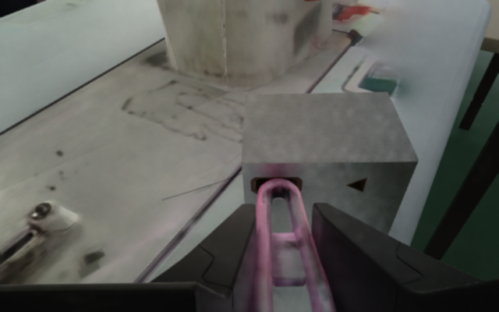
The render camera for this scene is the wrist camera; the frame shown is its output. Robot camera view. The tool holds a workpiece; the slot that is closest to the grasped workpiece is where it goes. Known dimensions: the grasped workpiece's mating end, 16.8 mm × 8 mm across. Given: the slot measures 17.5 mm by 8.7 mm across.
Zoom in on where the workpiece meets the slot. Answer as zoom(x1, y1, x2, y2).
zoom(130, 82, 360, 312)
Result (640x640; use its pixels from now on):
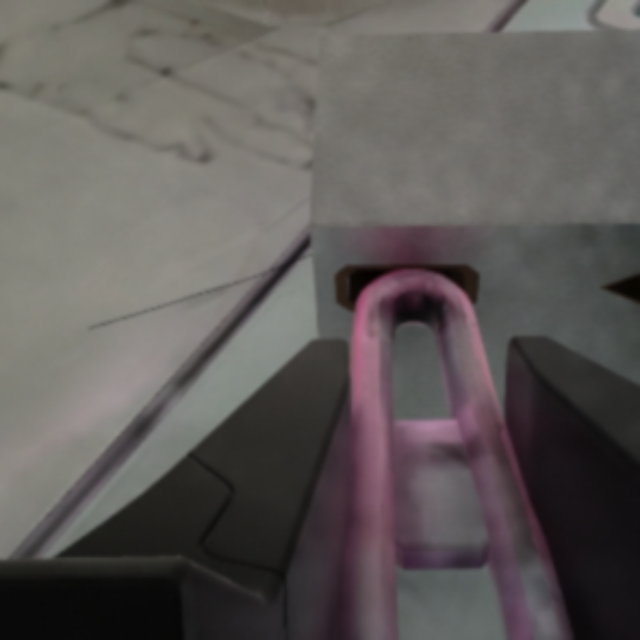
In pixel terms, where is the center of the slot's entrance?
(406, 289)
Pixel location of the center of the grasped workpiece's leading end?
(409, 287)
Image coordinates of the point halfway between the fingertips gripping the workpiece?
(413, 384)
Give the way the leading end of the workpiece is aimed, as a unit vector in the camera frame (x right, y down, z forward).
[0.01, -0.41, 0.91]
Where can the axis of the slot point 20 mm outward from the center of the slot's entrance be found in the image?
(411, 401)
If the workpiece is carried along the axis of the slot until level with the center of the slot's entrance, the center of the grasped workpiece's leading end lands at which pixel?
(409, 281)
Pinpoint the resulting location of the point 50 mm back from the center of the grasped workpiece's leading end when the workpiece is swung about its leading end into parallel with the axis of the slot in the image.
(425, 630)
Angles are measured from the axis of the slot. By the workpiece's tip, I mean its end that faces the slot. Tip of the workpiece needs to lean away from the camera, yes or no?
No
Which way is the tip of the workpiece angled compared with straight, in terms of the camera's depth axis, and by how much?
Away from the camera, 20°
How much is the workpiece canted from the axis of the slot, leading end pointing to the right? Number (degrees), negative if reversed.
-2
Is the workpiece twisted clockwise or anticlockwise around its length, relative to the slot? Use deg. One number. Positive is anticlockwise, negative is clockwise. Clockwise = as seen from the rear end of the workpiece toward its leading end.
0
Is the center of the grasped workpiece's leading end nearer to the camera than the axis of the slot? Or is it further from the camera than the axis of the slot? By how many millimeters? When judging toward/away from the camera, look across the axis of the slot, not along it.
Nearer, 1.8 mm
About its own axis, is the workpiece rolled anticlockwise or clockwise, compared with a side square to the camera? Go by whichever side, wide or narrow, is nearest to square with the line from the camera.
Clockwise
